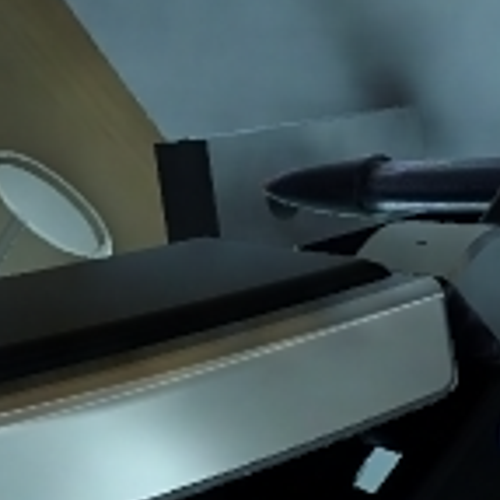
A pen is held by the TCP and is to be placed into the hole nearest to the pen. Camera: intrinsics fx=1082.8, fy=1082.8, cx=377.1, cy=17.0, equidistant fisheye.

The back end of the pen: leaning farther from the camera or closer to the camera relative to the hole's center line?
Closer
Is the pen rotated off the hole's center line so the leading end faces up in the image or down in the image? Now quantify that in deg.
1 degree up
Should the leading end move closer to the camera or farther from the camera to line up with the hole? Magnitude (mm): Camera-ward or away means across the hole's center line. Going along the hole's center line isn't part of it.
7.7 mm farther
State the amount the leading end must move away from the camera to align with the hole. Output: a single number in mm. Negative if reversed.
7.7
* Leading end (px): (266, 187)
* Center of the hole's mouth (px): (284, 198)
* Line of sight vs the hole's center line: 43 degrees
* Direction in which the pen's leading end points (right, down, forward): [-0.66, 0.14, 0.74]
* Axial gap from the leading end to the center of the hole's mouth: 3.9 mm
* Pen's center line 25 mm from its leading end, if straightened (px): (373, 181)
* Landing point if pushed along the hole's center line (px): (251, 188)
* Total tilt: 7 degrees
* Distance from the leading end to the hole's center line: 8.0 mm
